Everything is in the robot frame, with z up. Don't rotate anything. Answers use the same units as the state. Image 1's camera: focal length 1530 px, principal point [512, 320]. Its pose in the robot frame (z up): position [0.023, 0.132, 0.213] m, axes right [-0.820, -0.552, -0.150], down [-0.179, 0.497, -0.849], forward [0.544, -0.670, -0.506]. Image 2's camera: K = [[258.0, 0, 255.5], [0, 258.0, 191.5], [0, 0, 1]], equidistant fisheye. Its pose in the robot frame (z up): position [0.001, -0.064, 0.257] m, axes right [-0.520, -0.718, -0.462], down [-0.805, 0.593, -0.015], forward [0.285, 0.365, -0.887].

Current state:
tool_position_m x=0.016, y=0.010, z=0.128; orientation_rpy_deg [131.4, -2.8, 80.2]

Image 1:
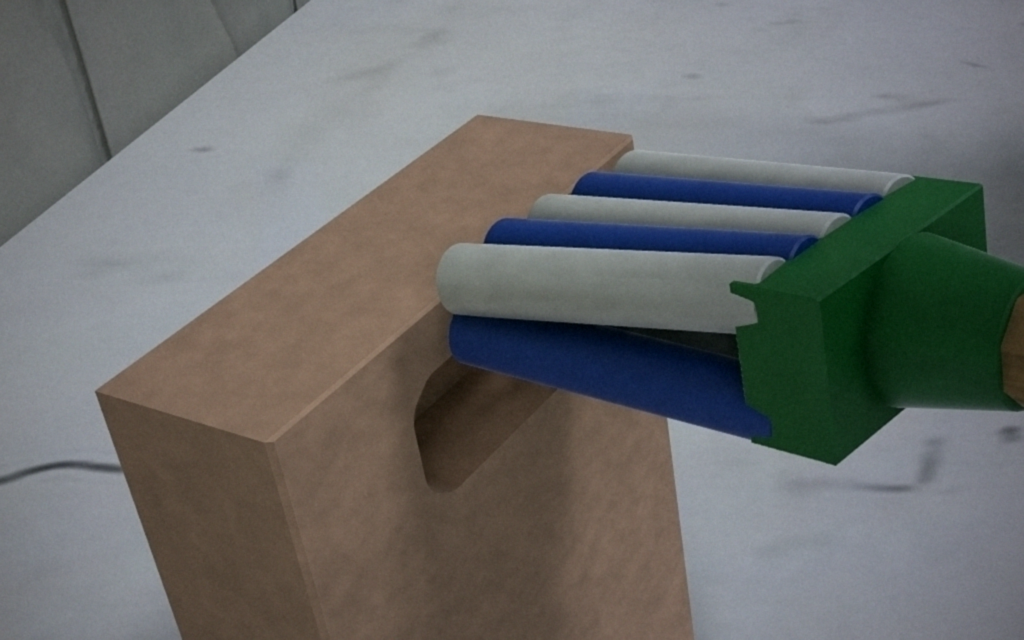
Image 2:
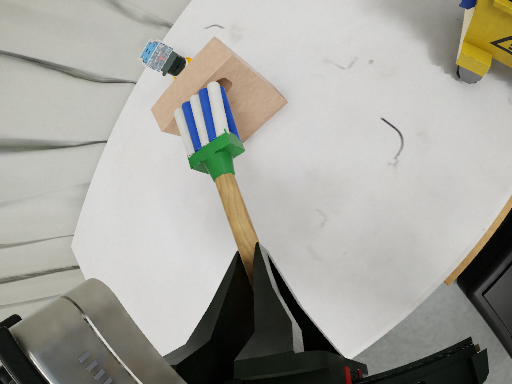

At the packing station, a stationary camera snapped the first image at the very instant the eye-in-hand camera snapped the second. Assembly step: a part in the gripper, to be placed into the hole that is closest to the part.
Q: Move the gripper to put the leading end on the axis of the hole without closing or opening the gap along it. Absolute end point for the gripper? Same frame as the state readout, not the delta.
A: x=0.016, y=0.009, z=0.106
